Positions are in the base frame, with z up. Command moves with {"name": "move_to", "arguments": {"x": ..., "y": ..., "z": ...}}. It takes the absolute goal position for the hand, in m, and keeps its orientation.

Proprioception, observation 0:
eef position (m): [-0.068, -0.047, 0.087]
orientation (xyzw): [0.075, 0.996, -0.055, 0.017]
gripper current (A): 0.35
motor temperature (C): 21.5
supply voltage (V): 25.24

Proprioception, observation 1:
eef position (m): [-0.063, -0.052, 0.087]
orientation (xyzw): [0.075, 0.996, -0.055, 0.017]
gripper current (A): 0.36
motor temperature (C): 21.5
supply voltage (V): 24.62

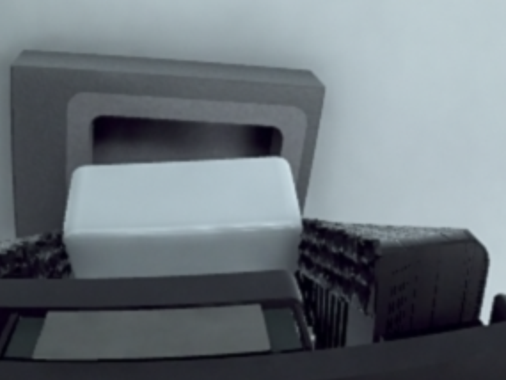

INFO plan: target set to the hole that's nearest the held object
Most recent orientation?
[0.075, 0.996, -0.055, 0.017]

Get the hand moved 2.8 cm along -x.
{"name": "move_to", "arguments": {"x": -0.091, "y": -0.052, "z": 0.087}}

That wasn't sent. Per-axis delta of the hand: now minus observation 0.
[0.005, -0.005, 0.000]

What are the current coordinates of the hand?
[-0.063, -0.052, 0.087]

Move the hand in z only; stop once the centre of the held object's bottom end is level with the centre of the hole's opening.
{"name": "move_to", "arguments": {"x": -0.063, "y": -0.052, "z": 0.072}}
